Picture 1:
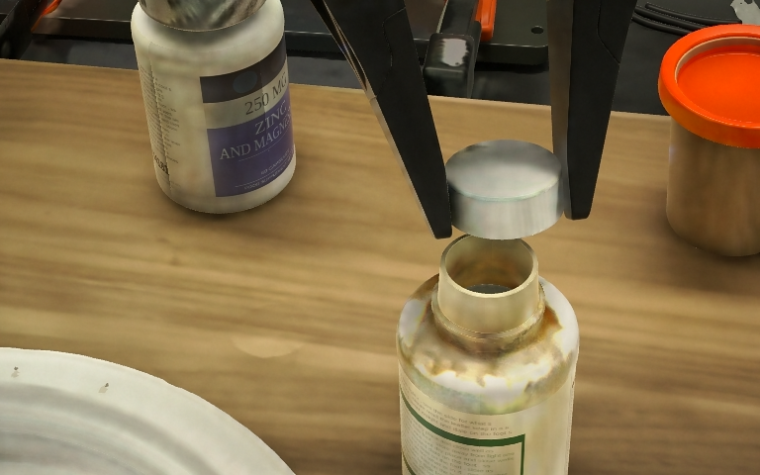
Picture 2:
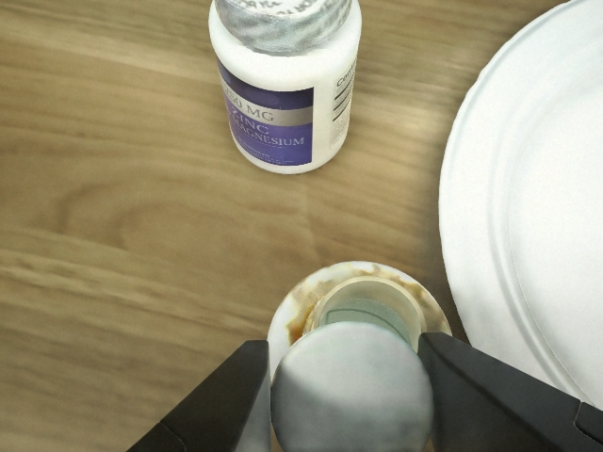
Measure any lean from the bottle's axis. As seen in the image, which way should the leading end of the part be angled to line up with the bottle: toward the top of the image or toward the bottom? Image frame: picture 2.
bottom
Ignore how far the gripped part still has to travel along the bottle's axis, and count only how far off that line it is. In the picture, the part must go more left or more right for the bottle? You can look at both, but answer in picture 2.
More right
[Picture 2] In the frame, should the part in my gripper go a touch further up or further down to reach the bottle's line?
up
